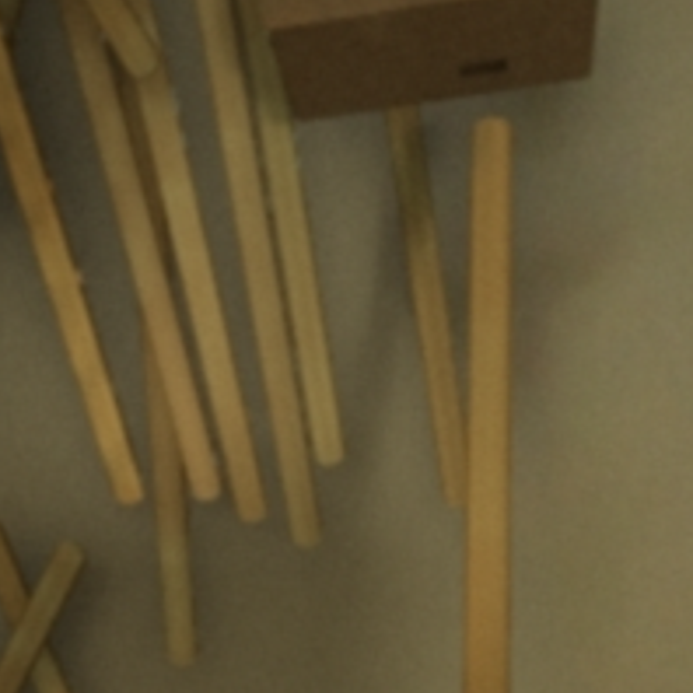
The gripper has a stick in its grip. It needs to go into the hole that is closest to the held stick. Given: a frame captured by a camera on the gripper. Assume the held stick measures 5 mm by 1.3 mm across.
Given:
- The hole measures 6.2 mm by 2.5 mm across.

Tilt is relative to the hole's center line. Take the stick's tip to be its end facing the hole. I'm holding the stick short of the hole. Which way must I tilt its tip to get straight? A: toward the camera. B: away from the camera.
A
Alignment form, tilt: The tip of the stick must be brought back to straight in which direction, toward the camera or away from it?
The tip must be brought back 16° toward the camera.
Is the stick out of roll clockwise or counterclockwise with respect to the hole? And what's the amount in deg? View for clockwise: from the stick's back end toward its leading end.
Can't tell exactly from this view: somewhere between 21° clockwise and 13° counterclockwise. I'd look again from closer, or from another side.
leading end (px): [492, 122]
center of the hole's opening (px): [483, 68]
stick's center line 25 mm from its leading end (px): [490, 301]
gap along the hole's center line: 7.1 mm
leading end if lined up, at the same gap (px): [490, 127]
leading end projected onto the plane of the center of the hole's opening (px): [485, 62]
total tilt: 17°
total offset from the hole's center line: 1.1 mm
